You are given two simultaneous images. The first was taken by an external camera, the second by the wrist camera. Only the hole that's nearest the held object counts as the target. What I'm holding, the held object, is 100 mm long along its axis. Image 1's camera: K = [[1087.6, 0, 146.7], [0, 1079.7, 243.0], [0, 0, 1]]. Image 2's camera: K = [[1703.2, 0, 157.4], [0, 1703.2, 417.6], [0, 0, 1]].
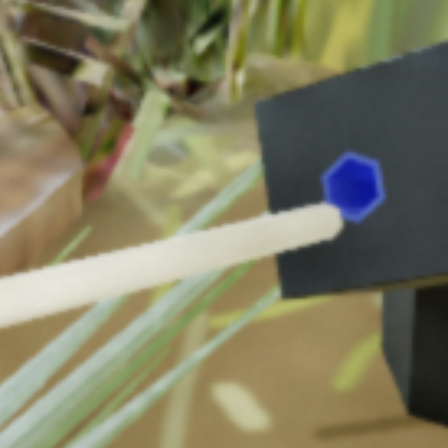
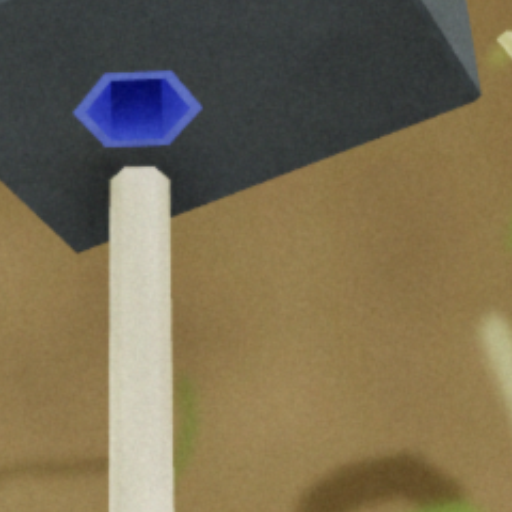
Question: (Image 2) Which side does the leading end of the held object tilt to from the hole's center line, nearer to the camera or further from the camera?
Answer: nearer

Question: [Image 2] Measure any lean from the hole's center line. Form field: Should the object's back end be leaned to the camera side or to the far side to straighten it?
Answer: The back end should be leaned 10° to the camera side.

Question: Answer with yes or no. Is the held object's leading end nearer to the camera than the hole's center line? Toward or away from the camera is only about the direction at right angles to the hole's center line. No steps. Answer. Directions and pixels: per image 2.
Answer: no

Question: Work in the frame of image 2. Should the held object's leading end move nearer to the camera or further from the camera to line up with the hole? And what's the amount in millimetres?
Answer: nearer, 5 mm
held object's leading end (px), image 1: (328, 220)
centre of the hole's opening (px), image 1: (352, 187)
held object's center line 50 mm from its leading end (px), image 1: (24, 296)
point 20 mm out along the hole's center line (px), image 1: (260, 183)
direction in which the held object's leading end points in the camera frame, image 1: [0.73, -0.17, 0.66]
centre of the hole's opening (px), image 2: (137, 110)
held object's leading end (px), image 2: (139, 180)
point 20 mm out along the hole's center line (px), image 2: (142, 315)
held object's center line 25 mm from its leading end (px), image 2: (141, 470)
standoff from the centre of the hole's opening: 3 mm
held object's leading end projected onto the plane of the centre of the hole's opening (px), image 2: (139, 149)
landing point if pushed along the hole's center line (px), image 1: (342, 220)
